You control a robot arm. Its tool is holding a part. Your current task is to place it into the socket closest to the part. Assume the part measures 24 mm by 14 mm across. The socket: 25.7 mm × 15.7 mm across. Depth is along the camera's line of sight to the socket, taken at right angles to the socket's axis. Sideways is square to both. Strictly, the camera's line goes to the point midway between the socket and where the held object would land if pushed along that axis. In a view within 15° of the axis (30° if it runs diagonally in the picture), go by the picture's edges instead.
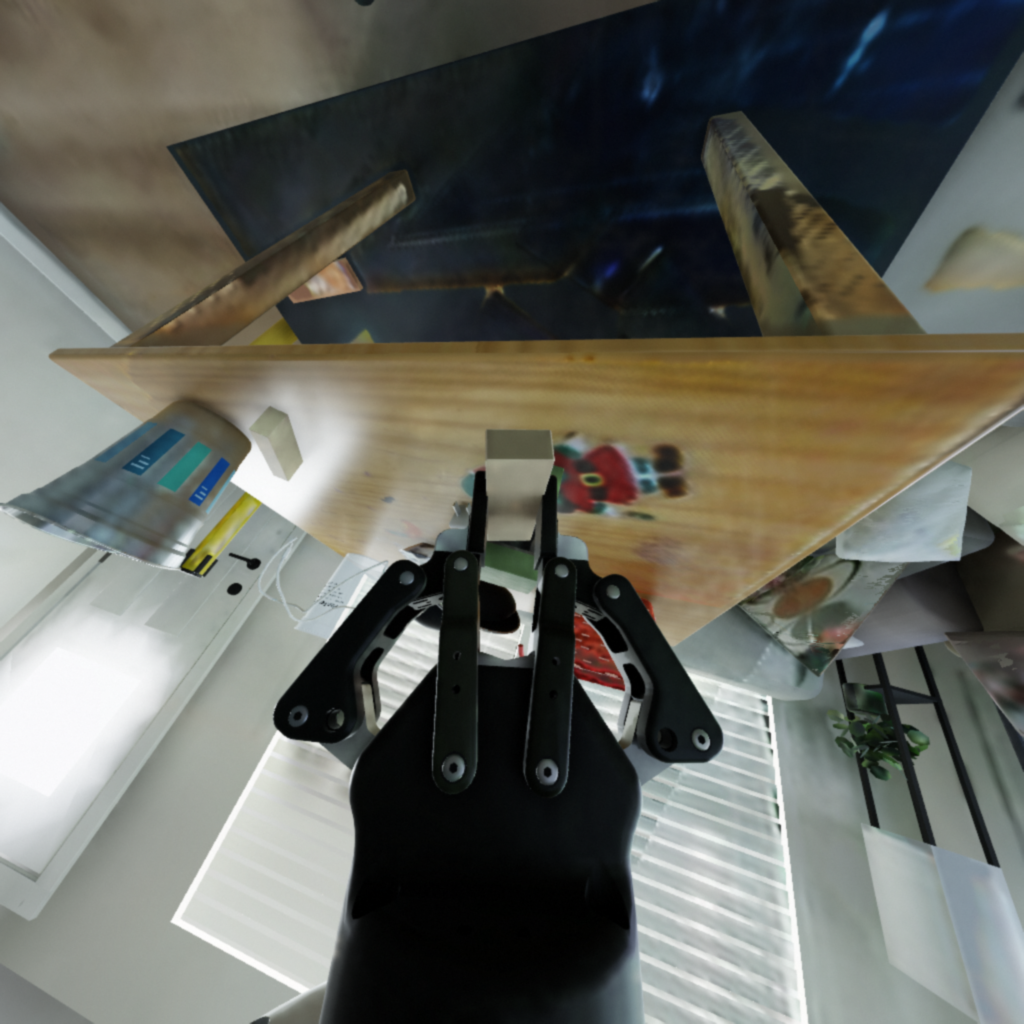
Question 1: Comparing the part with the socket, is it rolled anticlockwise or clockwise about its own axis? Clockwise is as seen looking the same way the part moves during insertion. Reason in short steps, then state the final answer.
Across its leading end, its midline runs from (487, 529) to (529, 529)
Matched to the socket, that would run from (487, 524) to (529, 534)
So it's rolled about 17° anticlockwise
Answer: Anticlockwise

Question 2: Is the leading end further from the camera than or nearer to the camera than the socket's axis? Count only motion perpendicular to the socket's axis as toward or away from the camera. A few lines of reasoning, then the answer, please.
Leading end at (508, 529), socket at (516, 534)
Gap along the axis ≈ 9.5 mm
Pushed straight in, it lands at (506, 535)
Its miss has a component of 5.4 px nearer to the camera
Scale that way ≈ 1.55 px/mm
Offset = 5.4 / 1.55 = 3.5 mm
Answer: Nearer

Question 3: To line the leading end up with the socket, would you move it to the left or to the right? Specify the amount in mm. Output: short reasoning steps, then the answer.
Leading end at (508, 529), socket at (516, 534)
Gap along the axis ≈ 9.5 mm
Pushed straight in, it lands at (506, 535)
Its miss has a component of 8.9 px to the left
Scale that way ≈ 1.7 px/mm
Offset = 8.9 / 1.7 = 5.2 mm
Answer: 5.2 mm right

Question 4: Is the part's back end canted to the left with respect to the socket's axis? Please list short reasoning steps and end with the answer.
Leading end at (508, 529)
50 mm back along its center line: (514, 481)
If it were straight, that would be at (527, 482)
The difference has a component of 11.5 px to the left
At about 2.37 px/mm, that's 11.5 / 2.37 = 4.9 mm
Its back end leans asin(4.9 / 50) = 6° that way, so its leading end points to the right
Answer: Yes

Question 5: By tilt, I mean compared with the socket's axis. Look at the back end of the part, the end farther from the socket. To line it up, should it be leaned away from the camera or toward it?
Away

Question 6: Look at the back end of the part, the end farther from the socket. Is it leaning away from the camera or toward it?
Toward it

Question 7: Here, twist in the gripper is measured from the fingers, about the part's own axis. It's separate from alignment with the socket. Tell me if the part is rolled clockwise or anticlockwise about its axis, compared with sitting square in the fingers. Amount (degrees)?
5 degrees anticlockwise
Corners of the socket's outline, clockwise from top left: (499, 516), (539, 529), (534, 552), (491, 539)
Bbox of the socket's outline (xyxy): [491, 516, 539, 552]
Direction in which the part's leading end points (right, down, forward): [-0.06, 0.45, 0.89]
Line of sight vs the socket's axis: 25 degrees
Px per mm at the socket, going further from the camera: 1.5
